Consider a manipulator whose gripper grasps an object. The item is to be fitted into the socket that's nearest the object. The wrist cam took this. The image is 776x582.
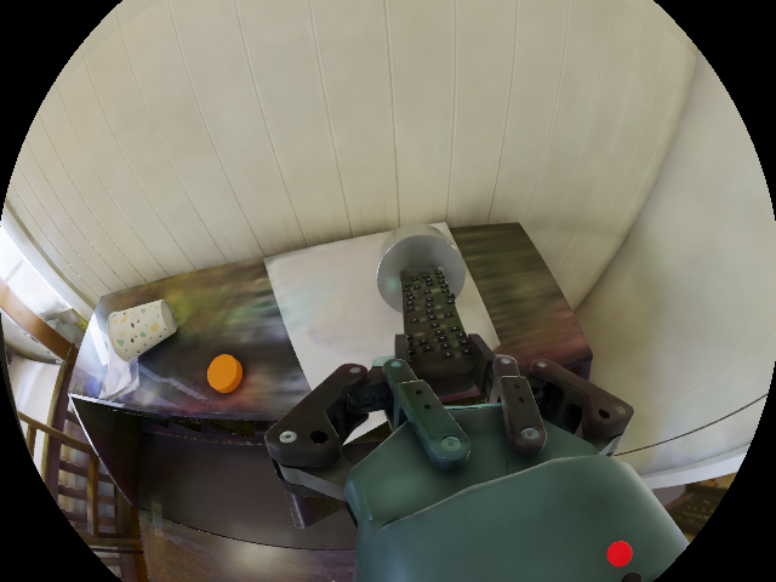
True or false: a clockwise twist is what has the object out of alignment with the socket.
False

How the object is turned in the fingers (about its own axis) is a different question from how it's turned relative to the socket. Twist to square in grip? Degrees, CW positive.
+15°

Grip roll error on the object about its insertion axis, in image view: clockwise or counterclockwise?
counterclockwise
